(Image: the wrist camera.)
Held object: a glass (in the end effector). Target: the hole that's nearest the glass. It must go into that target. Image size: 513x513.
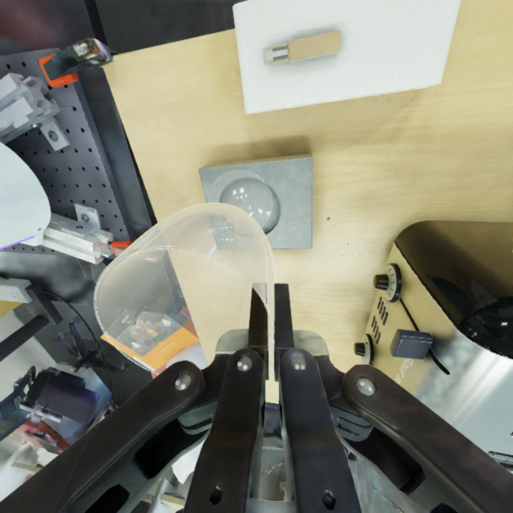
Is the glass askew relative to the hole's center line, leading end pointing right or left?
left
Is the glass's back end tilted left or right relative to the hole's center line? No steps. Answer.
right
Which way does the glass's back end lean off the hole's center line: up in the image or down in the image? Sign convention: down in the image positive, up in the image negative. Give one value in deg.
-4
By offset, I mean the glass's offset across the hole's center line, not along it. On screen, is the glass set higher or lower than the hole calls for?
higher
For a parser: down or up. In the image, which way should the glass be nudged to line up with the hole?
down
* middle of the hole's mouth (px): [249, 209]
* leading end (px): [240, 203]
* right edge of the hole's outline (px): [280, 211]
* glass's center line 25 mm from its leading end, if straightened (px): [235, 210]
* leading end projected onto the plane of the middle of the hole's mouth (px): [243, 200]
